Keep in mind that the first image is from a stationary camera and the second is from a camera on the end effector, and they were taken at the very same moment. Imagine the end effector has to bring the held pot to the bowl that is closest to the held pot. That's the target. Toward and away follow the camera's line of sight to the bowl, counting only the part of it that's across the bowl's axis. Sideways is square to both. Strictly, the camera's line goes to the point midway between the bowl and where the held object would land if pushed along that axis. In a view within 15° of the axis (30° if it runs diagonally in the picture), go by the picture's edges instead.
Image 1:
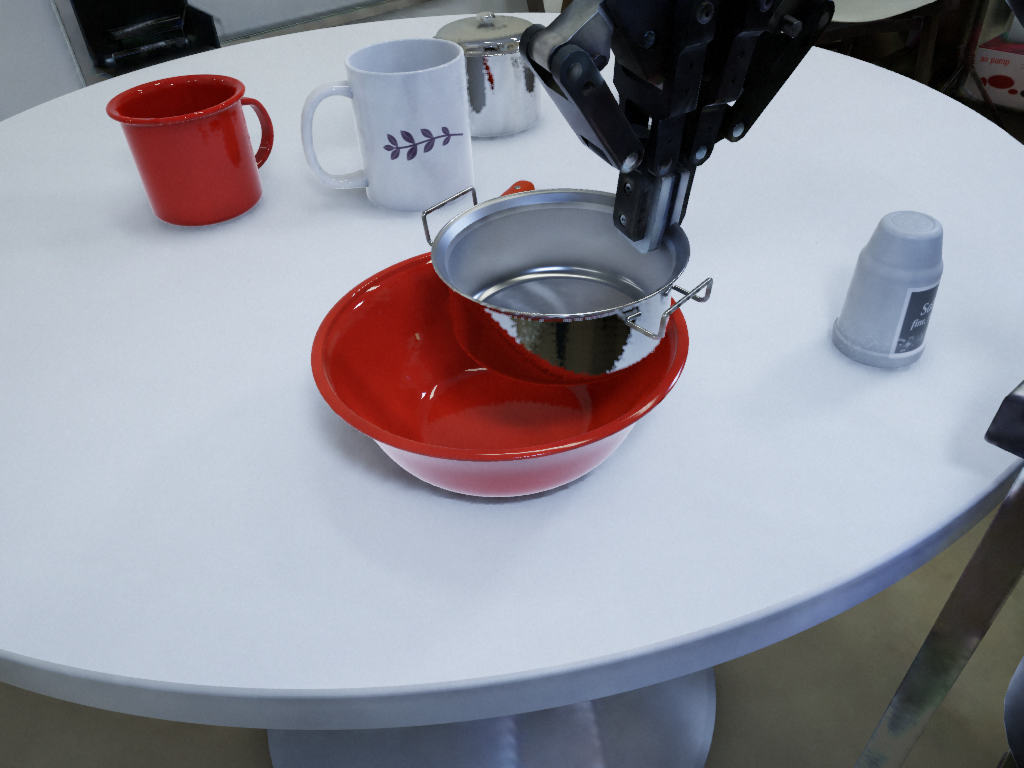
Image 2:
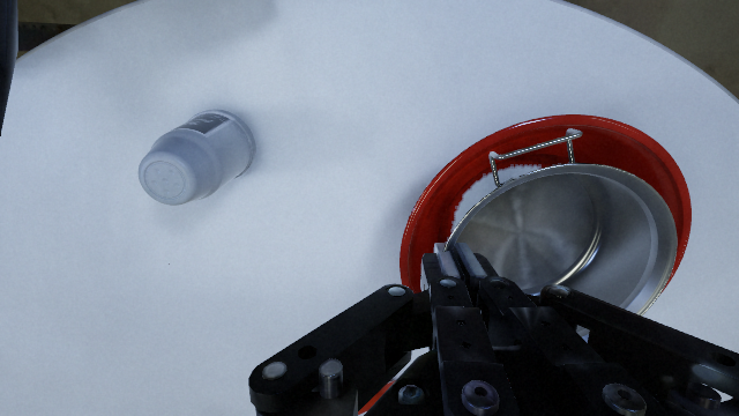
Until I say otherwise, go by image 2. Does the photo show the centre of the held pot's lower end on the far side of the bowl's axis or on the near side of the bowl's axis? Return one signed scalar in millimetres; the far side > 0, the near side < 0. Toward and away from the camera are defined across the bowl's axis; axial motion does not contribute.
-27.9
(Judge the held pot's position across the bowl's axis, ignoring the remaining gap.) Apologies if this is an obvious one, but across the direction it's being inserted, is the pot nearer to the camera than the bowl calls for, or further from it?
nearer
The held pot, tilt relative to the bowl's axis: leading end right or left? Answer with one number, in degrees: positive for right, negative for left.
0.2
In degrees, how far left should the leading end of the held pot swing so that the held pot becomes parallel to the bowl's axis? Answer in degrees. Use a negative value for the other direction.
0.2
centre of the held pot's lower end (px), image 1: (559,326)
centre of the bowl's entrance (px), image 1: (498,329)
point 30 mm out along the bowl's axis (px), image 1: (494,269)
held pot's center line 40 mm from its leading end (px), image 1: (559,242)
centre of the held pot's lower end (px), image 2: (519,232)
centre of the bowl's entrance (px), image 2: (541,259)
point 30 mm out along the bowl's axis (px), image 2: (567,291)
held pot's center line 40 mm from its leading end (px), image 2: (554,275)
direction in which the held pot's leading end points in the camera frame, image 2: [0.01, -0.41, 0.91]
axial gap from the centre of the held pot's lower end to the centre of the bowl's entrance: 6.1 mm
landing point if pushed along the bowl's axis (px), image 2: (515,227)
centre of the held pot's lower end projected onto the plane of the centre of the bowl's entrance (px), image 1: (559,338)
